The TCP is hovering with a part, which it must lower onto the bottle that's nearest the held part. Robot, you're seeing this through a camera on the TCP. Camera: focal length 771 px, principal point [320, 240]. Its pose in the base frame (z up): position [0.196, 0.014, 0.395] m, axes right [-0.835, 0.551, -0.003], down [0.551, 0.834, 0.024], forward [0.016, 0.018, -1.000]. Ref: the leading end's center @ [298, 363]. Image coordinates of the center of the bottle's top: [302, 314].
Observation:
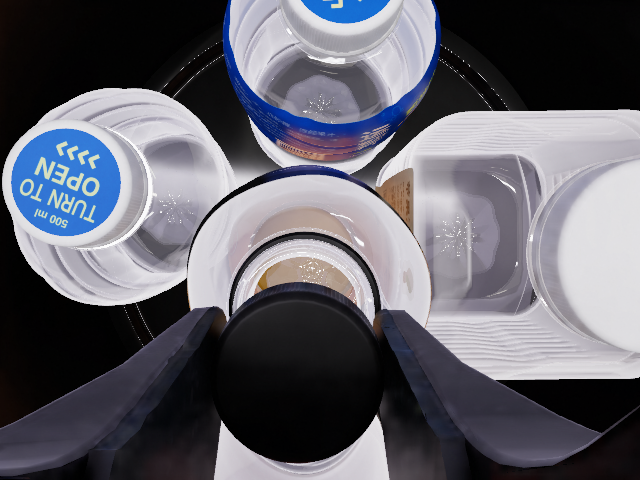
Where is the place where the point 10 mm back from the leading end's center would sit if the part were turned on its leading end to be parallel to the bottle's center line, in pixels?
[297, 374]
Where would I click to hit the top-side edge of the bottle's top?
[302, 248]
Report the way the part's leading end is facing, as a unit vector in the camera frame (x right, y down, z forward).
[0.00, -0.07, 1.00]
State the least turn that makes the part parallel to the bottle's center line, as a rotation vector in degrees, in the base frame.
[2, -1, 0]
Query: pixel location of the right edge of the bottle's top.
[369, 314]
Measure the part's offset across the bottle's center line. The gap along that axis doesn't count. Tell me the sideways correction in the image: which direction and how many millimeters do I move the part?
Right, 0.6 mm
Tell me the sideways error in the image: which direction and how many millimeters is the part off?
Left, 0.6 mm
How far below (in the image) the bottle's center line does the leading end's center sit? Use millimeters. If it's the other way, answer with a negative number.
8.5
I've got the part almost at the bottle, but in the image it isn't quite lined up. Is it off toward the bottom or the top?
bottom
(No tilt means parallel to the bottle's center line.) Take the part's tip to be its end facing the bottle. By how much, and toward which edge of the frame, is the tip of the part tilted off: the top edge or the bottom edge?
3° toward the top edge
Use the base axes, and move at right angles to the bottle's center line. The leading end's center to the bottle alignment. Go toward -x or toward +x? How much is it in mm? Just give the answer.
-x, 5.2 mm
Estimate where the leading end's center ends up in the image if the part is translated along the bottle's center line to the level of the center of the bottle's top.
[299, 359]
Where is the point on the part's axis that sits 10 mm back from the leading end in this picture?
[297, 377]
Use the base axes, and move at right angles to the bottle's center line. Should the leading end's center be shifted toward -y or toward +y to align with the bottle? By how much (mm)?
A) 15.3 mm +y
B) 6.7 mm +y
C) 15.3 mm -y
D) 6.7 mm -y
D
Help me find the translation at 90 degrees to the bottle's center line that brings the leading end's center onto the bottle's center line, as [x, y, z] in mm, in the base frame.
[-5.2, -6.7, 0.0]
